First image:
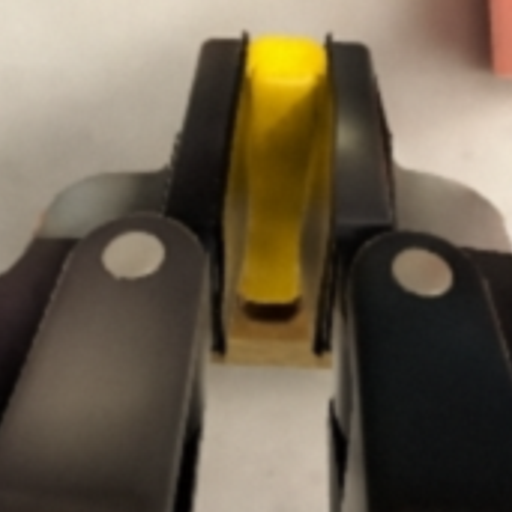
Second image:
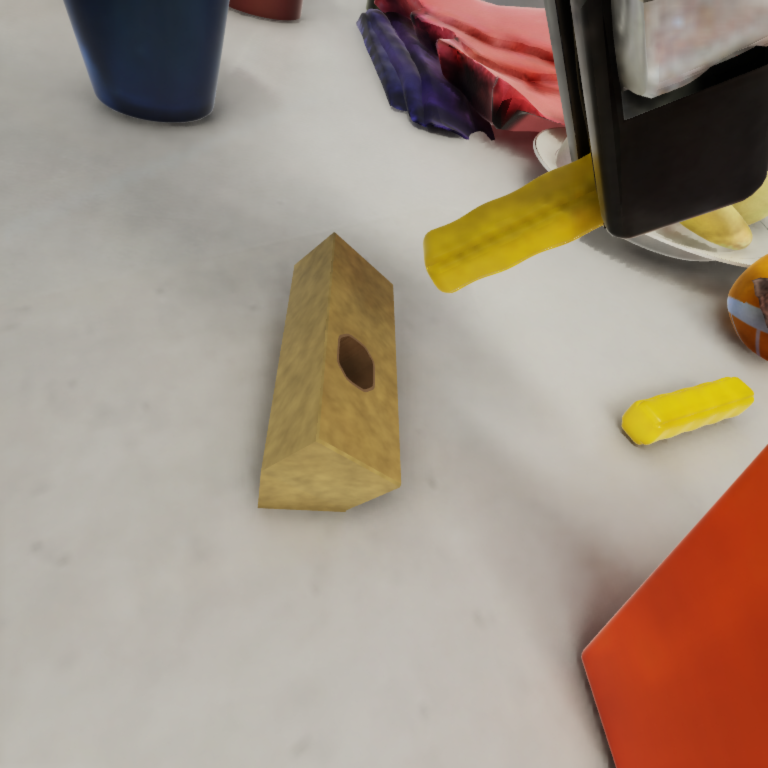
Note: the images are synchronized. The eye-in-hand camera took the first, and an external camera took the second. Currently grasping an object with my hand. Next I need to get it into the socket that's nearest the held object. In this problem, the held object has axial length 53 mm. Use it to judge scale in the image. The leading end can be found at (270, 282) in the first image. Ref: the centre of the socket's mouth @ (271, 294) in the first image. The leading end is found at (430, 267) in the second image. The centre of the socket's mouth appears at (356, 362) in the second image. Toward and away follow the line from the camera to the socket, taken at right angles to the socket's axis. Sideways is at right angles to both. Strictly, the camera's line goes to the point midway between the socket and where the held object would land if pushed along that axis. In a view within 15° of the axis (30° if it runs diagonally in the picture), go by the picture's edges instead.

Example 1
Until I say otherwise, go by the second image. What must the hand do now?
Swing the object's tail end 9° up in the image and 6° towards the camera, pivoting on its leading end. Shift the object 8.3 mm down in the image and 5.4 mm away from the camera. Then push it straight in.
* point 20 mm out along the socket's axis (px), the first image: (273, 255)
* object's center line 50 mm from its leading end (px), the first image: (284, 69)
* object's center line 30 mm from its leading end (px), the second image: (584, 195)
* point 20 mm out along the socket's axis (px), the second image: (422, 320)
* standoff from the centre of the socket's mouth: 29.8 mm
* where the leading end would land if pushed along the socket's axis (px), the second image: (326, 339)
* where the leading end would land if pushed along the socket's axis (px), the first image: (267, 340)
